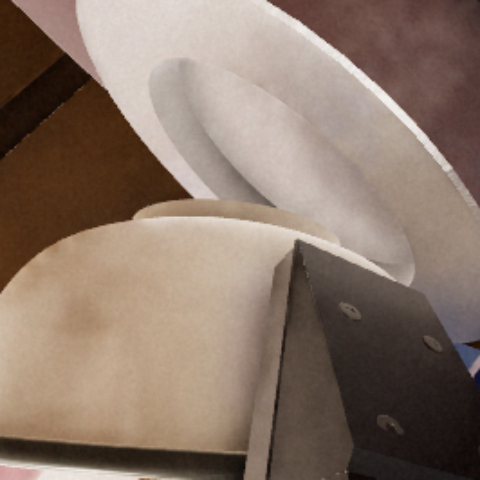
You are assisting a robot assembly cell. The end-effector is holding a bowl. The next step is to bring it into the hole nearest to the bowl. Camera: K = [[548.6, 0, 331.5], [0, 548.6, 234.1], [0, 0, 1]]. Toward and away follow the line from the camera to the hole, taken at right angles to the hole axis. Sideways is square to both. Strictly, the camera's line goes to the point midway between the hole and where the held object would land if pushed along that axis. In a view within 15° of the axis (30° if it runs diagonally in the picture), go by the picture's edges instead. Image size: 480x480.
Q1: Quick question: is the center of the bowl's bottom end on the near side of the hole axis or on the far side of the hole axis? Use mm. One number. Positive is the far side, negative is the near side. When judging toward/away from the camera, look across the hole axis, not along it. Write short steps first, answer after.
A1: Leading end at (238, 239), hole at (276, 192)
Gap along the axis ≈ 15.4 mm
Pushed straight in, it lands at (276, 195)
Its miss has a component of 2.2 px to the far side
Scale that way ≈ 1.31 px/mm
Offset = 2.2 / 1.31 = 1.7 mm
Final answer: 1.7
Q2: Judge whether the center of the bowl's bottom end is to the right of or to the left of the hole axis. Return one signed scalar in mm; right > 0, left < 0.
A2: 0.6
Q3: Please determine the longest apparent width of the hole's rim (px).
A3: 336 px
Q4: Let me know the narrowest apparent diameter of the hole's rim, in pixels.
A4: 118 px
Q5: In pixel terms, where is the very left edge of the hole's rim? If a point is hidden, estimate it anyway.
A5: (148, 83)
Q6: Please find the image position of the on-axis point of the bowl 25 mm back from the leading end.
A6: (225, 339)
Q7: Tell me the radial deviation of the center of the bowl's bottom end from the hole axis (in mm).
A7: 1.8 mm
